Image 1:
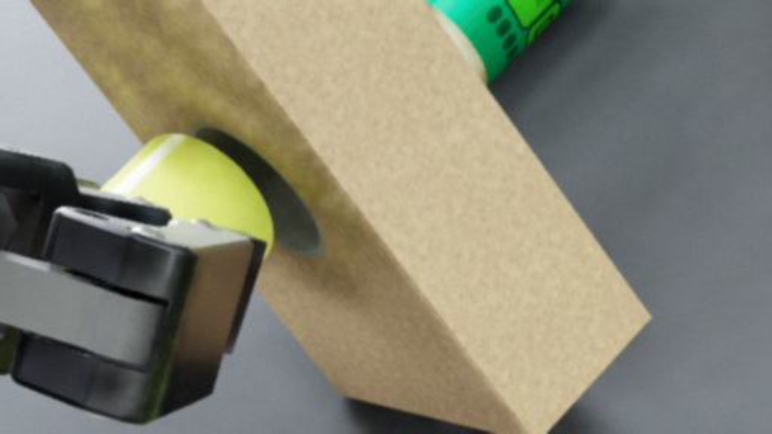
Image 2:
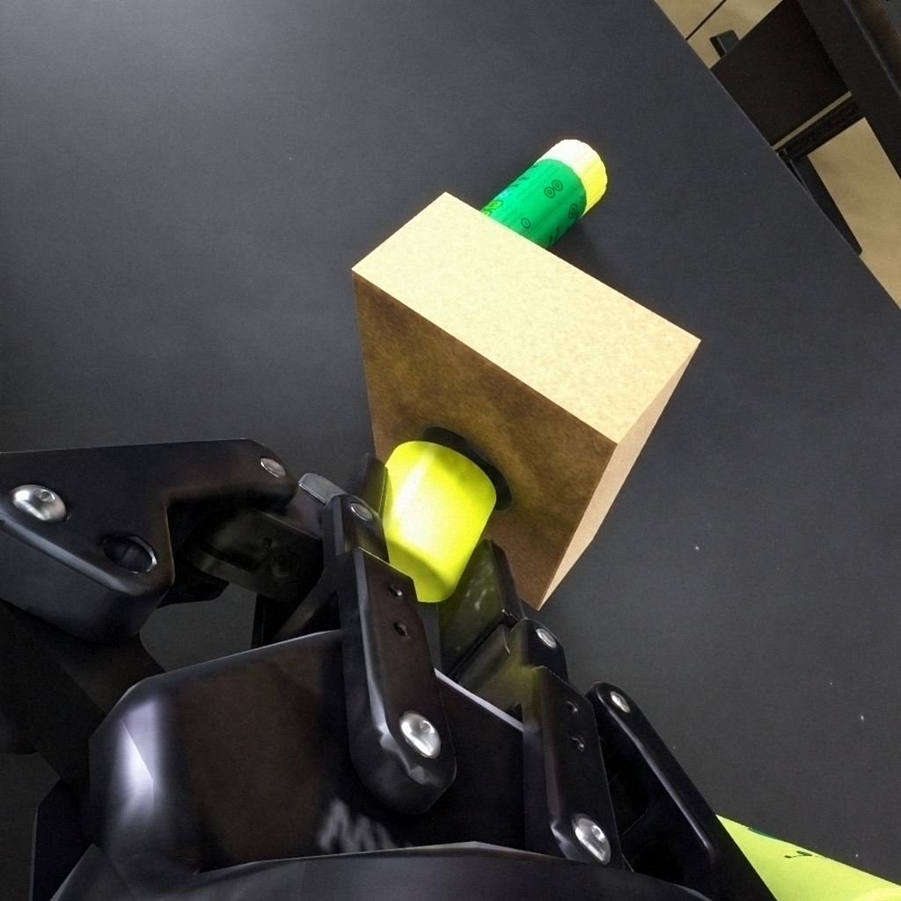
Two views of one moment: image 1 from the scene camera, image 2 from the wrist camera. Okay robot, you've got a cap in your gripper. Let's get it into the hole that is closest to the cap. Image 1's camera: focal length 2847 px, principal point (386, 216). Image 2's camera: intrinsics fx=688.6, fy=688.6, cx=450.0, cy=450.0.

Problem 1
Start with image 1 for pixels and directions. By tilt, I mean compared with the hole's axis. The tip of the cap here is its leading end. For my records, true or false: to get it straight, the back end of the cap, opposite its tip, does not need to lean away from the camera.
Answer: False
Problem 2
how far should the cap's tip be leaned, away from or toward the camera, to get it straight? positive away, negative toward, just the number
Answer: -16°
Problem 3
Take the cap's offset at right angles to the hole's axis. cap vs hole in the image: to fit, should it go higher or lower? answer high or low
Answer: low
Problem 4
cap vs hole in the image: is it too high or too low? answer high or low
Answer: high
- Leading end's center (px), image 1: (207, 200)
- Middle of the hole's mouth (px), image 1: (256, 190)
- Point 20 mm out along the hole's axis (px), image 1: (184, 262)
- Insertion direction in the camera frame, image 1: [0.66, -0.67, 0.34]
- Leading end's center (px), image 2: (443, 479)
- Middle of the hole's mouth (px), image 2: (465, 469)
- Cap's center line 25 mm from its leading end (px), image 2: (403, 555)
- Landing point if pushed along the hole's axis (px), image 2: (463, 458)
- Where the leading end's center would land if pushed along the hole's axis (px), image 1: (237, 169)
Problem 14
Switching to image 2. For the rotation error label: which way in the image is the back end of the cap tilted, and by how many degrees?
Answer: Right, 13°
